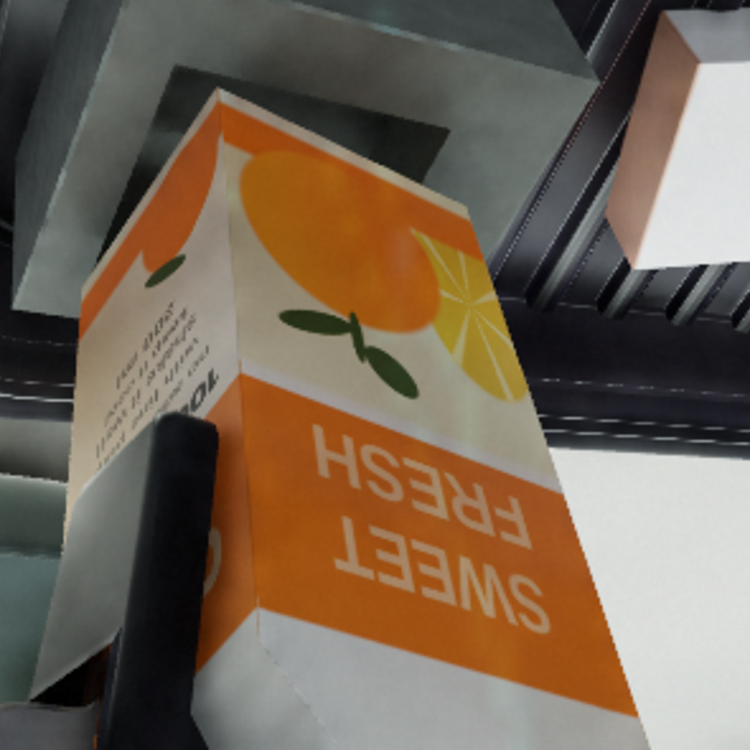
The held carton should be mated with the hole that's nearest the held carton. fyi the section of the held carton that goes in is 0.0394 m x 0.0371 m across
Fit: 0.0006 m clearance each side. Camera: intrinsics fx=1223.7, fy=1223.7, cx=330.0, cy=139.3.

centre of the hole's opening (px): (268, 203)
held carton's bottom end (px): (274, 247)
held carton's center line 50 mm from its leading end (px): (313, 554)
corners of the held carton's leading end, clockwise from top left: (217, 86), (467, 206), (320, 381), (80, 289)
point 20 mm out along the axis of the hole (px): (290, 306)
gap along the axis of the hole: 8.3 mm
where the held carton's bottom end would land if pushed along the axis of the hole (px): (265, 206)

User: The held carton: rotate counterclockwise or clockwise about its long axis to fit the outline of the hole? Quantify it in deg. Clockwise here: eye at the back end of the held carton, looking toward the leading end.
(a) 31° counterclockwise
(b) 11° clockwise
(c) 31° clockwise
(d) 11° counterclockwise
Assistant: d

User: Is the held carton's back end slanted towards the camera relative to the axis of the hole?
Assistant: yes

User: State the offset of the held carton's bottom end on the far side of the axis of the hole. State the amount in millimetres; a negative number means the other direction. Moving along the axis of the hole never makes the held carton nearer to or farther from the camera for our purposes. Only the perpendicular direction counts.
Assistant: 0.5

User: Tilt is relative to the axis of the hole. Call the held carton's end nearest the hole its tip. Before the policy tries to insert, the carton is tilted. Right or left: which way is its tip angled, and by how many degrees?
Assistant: Right, 3 degrees

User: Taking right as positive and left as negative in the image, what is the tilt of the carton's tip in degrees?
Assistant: 3°
